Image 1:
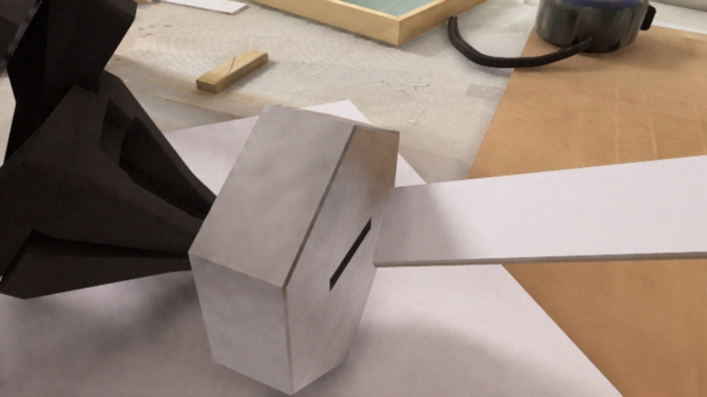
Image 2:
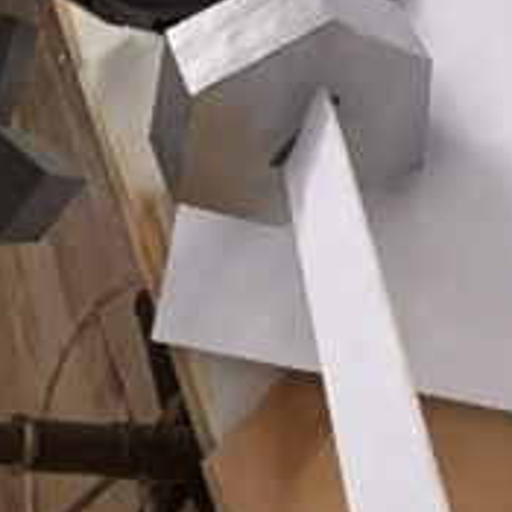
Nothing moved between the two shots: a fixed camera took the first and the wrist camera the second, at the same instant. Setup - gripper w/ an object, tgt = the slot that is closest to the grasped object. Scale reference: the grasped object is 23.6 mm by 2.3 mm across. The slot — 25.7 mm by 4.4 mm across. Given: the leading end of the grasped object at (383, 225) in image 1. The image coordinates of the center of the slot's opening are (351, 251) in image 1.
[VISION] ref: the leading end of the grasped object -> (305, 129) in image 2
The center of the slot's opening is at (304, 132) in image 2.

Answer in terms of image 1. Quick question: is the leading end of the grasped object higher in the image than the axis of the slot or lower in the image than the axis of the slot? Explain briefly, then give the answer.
Leading end at (383, 225), slot at (351, 251)
Gap along the axis ≈ 6.1 mm
Pushed straight in, it lands at (361, 218)
Its miss has a component of 34.5 px toward the top of the picture
Scale that way ≈ 3.92 px/mm
Offset = 34.5 / 3.92 = 8.8 mm
Final answer: higher

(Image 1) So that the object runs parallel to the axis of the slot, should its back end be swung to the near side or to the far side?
far side

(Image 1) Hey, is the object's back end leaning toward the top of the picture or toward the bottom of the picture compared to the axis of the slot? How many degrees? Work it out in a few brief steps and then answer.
Leading end at (383, 225)
50 mm back along its center line: (605, 210)
If it were straight, that would be at (594, 291)
The difference has a component of 75.4 px toward the top of the picture
At about 4.65 px/mm, that's 75.4 / 4.65 = 16.2 mm
Its back end leans asin(16.2 / 50) = 19° that way, so its leading end points toward the bottom of the picture
Final answer: up, 19°

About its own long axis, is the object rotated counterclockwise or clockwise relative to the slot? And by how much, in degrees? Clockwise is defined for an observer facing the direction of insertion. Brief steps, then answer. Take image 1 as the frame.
Across its leading end, its midline runs from (373, 264) to (392, 190)
Matched to the slot, that would run from (369, 255) to (395, 199)
So it's rolled about 15° counterclockwise
Final answer: counterclockwise, 15°
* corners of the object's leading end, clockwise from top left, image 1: (390, 187), (393, 193), (375, 267), (371, 262)
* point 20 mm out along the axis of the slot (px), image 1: (426, 276)
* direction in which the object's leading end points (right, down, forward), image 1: [-0.89, 0.09, 0.45]
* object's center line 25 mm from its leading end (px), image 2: (320, 190)
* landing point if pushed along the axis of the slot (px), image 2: (296, 111)
